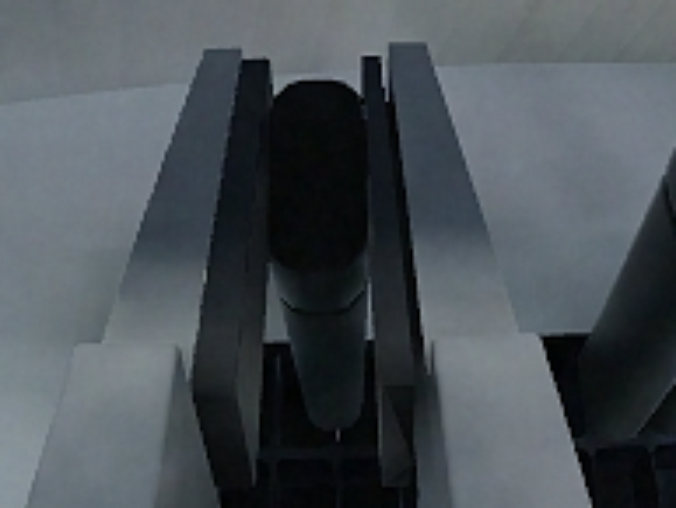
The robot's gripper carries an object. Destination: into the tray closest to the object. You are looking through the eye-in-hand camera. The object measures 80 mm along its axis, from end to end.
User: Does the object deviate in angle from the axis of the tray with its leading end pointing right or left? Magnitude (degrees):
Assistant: 0°
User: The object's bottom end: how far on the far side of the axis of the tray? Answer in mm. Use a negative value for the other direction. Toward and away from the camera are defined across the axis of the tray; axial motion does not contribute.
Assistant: 3
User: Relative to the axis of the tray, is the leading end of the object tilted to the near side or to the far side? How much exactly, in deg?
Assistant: 14° to the far side
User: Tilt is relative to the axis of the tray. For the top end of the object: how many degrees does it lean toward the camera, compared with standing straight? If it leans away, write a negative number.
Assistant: +14°
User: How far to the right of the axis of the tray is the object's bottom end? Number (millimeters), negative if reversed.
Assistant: 0
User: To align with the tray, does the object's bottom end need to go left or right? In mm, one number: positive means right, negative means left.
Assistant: 0
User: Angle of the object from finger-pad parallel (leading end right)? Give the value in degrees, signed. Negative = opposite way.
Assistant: 0
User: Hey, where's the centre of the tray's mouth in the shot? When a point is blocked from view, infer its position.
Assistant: [337, 396]
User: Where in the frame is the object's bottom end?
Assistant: [333, 373]
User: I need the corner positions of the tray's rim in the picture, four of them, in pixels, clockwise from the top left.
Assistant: [102, 352], [575, 341], [592, 438], [88, 449]
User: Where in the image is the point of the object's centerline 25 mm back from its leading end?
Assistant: [330, 333]
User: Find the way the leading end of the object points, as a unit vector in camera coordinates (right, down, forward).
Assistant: [-0.01, 0.33, 0.94]
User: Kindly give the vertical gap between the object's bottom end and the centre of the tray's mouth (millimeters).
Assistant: 3
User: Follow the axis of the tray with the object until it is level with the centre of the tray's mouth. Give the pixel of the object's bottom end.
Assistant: [334, 382]
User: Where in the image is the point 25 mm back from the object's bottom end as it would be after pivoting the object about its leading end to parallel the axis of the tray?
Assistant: [327, 298]
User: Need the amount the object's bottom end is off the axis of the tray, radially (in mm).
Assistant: 3
